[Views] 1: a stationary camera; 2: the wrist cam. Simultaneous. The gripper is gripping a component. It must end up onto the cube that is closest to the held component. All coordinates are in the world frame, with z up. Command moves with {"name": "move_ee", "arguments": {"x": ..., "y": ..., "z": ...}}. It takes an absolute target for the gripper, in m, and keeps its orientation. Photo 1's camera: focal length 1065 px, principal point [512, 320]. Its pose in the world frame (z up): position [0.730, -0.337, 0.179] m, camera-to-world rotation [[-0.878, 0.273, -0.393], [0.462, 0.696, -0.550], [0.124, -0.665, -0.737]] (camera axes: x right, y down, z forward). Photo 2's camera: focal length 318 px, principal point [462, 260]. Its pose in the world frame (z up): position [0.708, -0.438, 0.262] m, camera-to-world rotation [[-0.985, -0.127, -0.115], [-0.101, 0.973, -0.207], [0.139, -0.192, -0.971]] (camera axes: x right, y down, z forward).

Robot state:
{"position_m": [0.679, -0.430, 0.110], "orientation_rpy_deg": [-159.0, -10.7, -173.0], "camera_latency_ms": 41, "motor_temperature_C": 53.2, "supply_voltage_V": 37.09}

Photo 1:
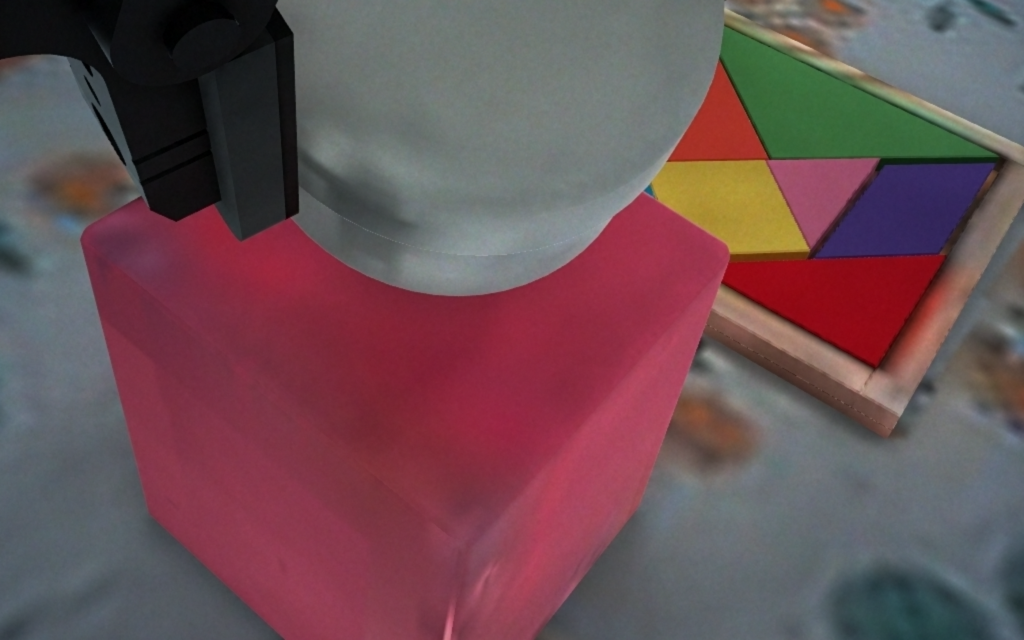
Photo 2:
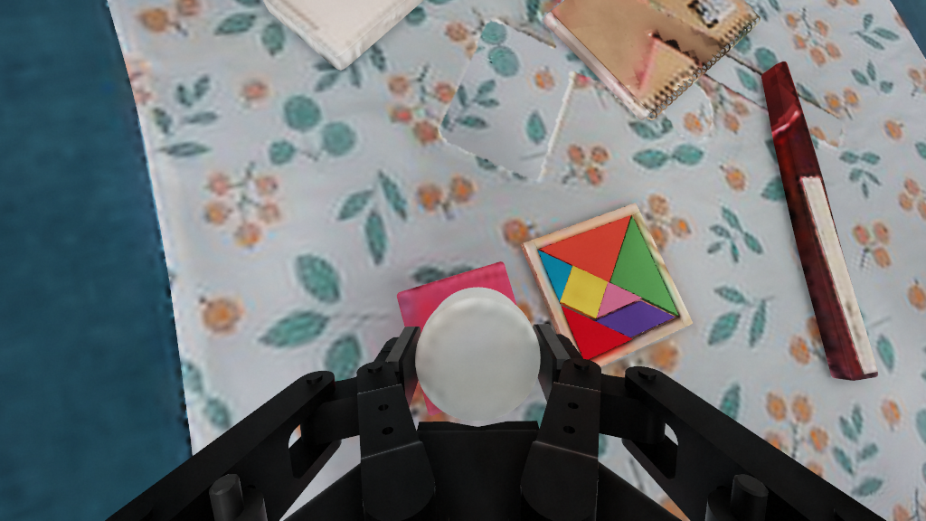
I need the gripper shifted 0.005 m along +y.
{"name": "move_ee", "arguments": {"x": 0.679, "y": -0.425, "z": 0.110}}
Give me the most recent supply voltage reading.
37.09 V
